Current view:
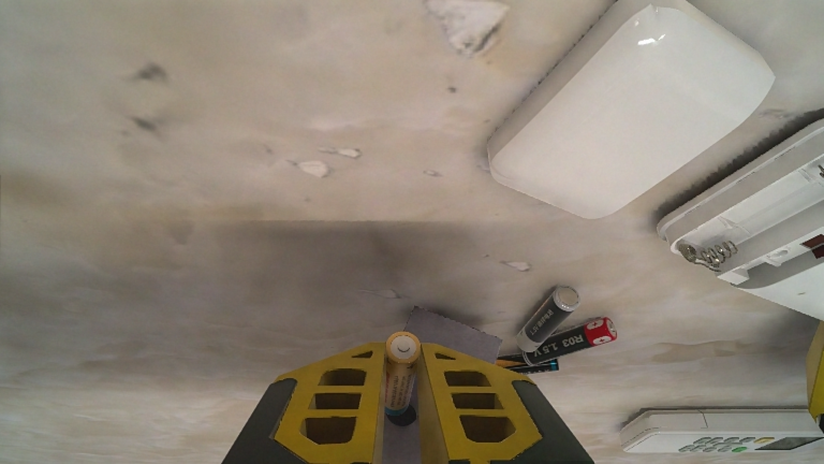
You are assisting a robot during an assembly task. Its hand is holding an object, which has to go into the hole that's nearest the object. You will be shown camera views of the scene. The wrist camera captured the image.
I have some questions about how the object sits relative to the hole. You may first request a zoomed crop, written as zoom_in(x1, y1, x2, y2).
zoom_in(330, 340, 440, 450)
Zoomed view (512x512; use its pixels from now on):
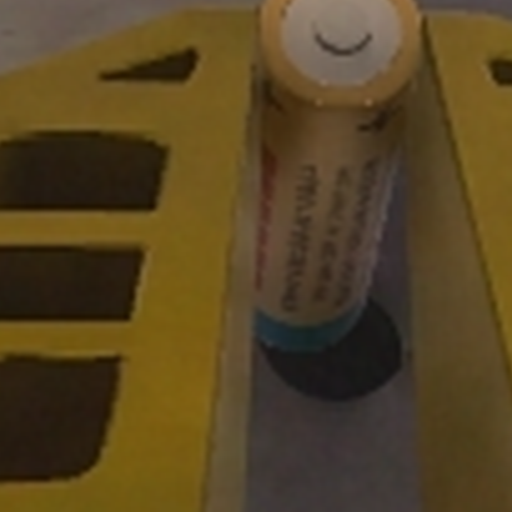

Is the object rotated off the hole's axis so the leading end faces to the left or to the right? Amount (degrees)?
1° left

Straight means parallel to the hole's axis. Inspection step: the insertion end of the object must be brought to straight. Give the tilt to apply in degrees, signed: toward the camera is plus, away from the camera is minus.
-4°

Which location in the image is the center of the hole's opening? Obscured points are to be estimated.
[335, 317]

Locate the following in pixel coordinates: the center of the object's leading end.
[298, 287]

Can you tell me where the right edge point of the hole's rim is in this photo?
[415, 331]

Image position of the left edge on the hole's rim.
[256, 304]

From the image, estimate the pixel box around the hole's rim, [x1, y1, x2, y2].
[255, 238, 415, 400]

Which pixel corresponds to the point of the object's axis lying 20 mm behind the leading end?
[316, 179]

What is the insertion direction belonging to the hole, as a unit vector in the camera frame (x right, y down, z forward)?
[-0.07, 0.58, 0.81]

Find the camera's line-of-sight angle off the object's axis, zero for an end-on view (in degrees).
21

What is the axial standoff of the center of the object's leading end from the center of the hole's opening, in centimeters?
0.4

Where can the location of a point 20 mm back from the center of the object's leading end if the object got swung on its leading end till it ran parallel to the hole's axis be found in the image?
[310, 196]

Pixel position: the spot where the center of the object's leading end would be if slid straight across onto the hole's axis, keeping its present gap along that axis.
[338, 301]

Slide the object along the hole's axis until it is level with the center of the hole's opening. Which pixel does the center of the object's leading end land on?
[296, 304]

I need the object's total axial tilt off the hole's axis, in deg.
4
